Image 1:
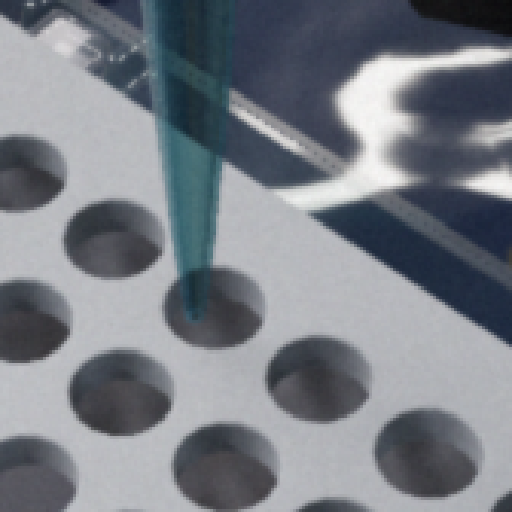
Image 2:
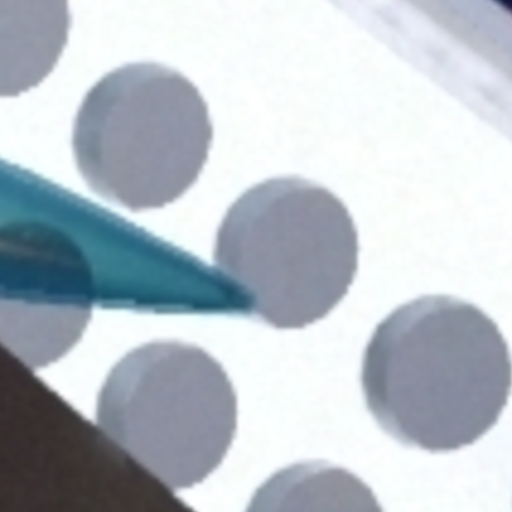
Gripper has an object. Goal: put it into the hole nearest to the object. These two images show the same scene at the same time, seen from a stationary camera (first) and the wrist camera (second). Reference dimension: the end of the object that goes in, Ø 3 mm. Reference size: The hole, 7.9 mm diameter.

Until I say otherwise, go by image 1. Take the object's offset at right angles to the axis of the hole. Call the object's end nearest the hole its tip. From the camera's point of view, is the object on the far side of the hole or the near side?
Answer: The near side
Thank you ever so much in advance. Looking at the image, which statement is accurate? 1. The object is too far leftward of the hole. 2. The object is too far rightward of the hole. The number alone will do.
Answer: 1
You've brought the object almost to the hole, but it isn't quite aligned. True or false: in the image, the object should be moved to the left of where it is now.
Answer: False
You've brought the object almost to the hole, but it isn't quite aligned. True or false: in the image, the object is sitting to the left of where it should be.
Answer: True
